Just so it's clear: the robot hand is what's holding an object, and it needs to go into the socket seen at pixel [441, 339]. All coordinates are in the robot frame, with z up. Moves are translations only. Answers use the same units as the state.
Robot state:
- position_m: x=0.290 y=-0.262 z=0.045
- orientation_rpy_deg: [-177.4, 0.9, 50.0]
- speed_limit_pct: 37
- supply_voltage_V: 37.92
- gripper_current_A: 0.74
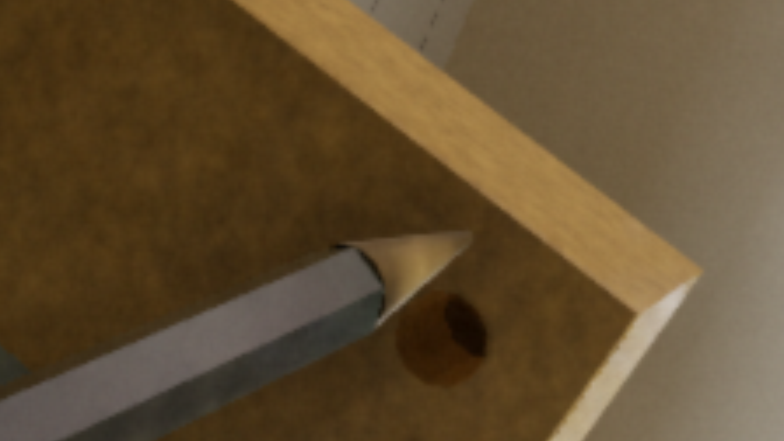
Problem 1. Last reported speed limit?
37%
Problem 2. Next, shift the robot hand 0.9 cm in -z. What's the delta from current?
x=0.000 y=0.000 z=-0.009
